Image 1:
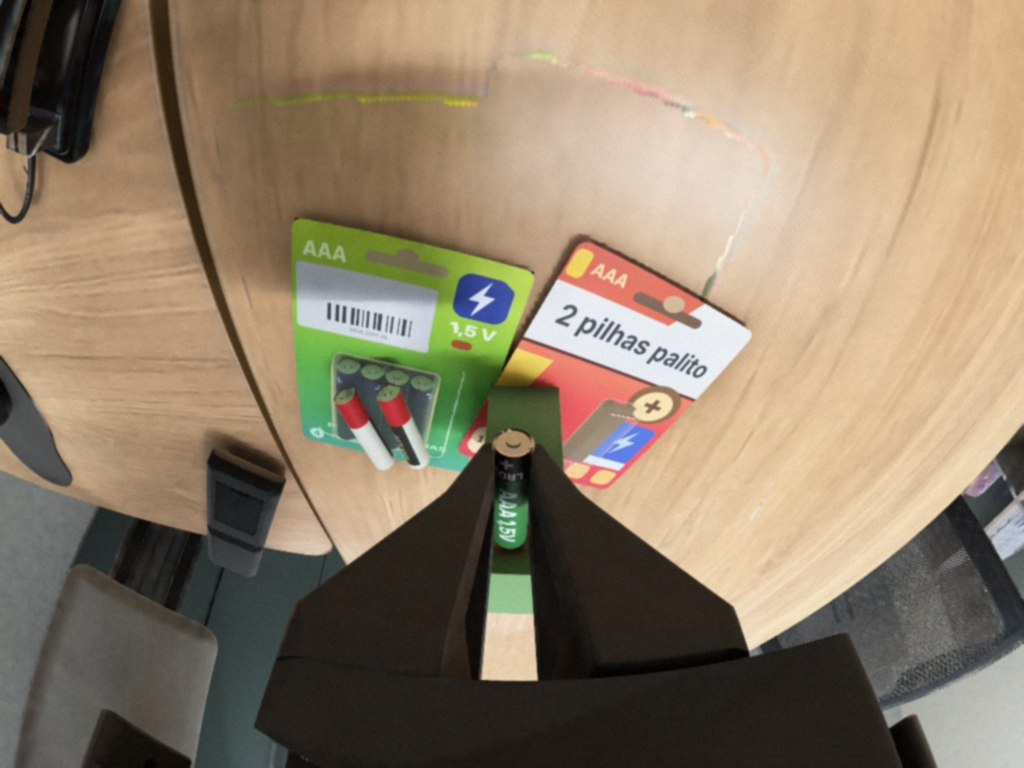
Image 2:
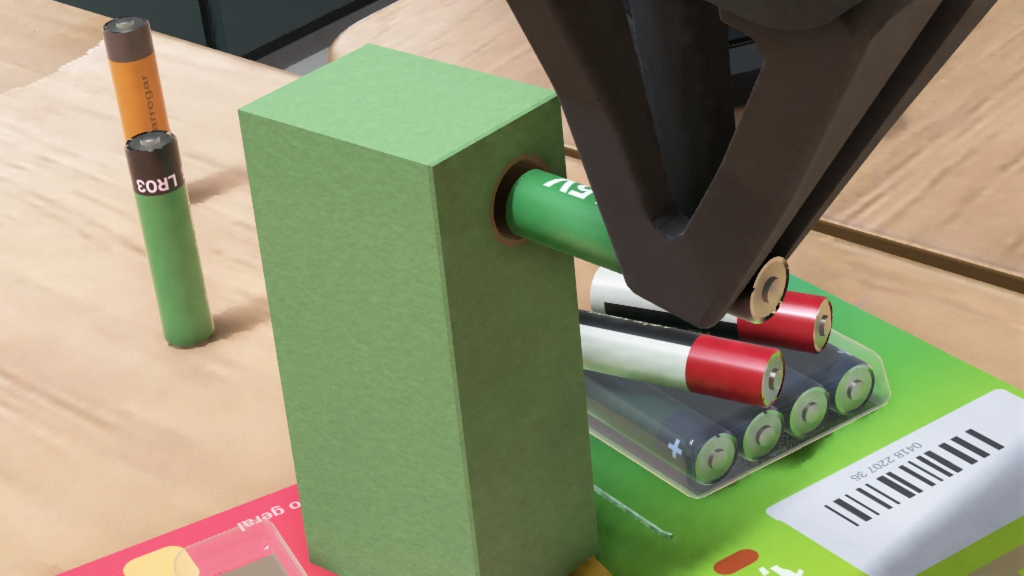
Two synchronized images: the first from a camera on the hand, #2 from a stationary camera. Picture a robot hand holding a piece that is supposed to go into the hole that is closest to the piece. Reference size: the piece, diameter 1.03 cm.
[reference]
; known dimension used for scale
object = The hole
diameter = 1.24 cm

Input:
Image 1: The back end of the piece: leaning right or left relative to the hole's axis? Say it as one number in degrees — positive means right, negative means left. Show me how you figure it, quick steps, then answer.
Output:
Leading end at (509, 535)
30 mm back along its center line: (512, 476)
If it were straight, that would be at (513, 482)
The difference has a component of 1.3 px left
At about 3.82 px/mm, that's 1.3 / 3.82 = 0.3 mm
Its back end leans asin(0.3 / 30) = 1° that way, so its leading end points right
So: -1

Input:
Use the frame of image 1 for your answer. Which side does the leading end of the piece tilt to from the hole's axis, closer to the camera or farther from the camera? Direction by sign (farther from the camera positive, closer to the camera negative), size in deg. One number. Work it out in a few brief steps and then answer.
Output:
Leading end at (509, 535)
30 mm back along its center line: (512, 476)
If it were straight, that would be at (513, 482)
The difference has a component of 5.8 px farther from the camera
At about 3.11 px/mm, that's 5.8 / 3.11 = 1.9 mm
Its back end leans asin(1.9 / 30) = 4° that way, so its leading end points closer to the camera
So: -4
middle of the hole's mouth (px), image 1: (511, 537)
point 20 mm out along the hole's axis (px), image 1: (513, 504)
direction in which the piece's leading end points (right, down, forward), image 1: [-0.02, 0.77, 0.64]
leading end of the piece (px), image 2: (525, 201)
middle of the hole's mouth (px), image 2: (521, 199)
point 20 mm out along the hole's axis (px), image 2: (628, 231)
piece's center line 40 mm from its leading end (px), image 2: (749, 282)
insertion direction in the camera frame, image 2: [-0.76, -0.25, 0.60]
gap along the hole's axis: 0.5 mm
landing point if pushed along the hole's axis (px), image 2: (522, 200)
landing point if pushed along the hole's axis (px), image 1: (509, 536)
